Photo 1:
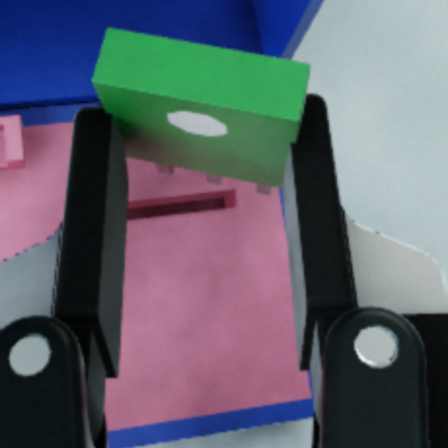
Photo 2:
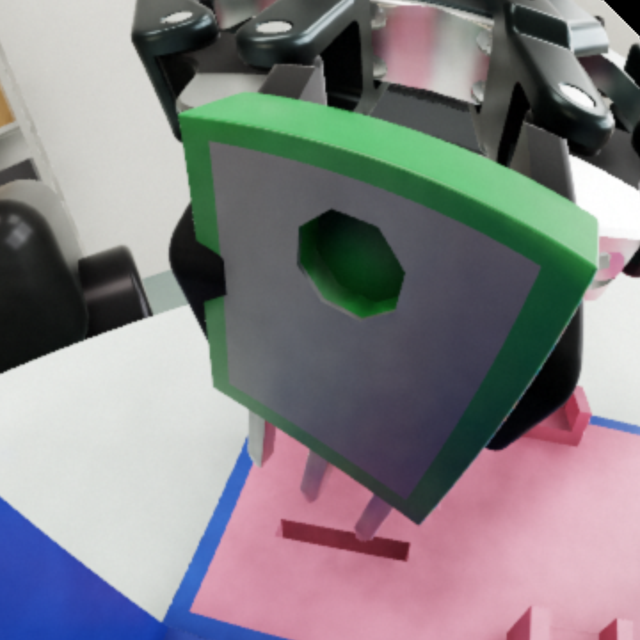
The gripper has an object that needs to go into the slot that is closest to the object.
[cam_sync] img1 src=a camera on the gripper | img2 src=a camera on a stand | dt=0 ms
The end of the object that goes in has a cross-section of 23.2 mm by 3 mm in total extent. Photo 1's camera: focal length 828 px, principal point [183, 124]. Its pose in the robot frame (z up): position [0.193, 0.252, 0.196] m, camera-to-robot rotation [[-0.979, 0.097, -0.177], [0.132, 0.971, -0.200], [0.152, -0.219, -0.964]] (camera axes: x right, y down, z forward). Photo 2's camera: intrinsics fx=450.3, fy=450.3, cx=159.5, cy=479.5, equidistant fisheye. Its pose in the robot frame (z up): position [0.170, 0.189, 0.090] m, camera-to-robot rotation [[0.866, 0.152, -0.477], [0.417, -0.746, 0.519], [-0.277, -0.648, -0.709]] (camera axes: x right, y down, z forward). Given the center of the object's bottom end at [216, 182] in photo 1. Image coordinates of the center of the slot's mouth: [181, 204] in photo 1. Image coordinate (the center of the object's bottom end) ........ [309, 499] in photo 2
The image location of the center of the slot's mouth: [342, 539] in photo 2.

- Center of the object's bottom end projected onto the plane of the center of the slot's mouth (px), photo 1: [204, 191]
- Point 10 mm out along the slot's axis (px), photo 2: [344, 506]
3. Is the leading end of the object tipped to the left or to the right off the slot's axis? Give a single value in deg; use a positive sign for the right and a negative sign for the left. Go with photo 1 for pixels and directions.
13
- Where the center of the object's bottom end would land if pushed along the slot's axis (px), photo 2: [310, 544]
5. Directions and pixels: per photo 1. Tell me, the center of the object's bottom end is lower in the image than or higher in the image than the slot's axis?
Higher
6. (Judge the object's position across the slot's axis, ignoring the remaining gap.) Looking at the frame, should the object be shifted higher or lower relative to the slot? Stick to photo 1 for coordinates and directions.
Lower
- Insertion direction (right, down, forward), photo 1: [-0.15, 0.22, 0.96]
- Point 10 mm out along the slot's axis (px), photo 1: [189, 198]
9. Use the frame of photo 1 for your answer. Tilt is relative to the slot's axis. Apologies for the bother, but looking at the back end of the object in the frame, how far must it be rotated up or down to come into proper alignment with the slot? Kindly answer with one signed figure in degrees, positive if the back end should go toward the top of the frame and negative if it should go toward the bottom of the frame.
-8°
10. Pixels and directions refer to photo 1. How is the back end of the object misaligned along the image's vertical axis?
Tilted up
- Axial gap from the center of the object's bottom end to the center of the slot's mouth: 13.1 mm
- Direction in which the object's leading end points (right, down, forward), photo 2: [0.16, 0.47, 0.87]
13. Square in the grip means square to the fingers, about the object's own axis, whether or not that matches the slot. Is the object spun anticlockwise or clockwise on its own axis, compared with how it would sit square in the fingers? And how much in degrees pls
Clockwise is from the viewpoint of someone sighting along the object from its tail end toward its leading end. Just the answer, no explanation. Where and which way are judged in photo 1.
15° clockwise
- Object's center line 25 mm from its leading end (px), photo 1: [210, 140]
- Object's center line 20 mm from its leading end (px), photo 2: [331, 426]
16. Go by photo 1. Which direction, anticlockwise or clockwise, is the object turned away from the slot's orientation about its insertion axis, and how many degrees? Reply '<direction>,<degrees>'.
clockwise,21
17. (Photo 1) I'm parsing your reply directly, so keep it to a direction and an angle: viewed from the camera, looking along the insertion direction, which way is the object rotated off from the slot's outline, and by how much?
clockwise 21°
